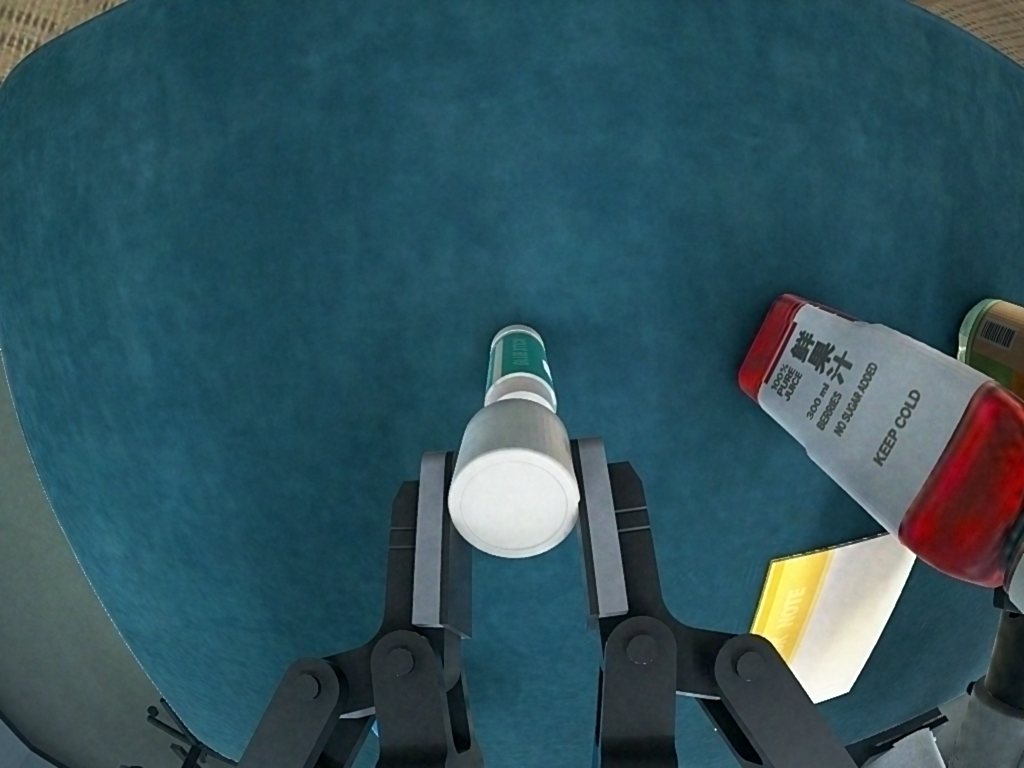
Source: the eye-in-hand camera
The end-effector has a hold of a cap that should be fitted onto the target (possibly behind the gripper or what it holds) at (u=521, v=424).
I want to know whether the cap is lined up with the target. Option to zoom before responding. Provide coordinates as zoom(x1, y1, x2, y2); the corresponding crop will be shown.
zoom(340, 210, 690, 560)
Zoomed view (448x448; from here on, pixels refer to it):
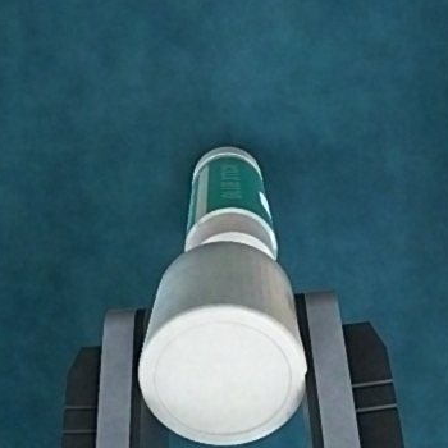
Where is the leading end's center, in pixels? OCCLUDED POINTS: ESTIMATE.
(225, 304)
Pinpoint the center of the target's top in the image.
(232, 274)
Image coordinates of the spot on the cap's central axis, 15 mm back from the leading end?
(223, 345)
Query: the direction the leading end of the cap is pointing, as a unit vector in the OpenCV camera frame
[0.02, -0.32, 0.95]
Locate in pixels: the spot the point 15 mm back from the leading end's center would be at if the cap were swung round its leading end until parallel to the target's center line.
(225, 346)
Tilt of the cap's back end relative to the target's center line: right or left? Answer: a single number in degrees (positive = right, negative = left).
-1
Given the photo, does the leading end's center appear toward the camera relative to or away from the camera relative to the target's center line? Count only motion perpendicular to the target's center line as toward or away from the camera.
Toward
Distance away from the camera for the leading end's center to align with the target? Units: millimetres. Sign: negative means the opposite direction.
10.7
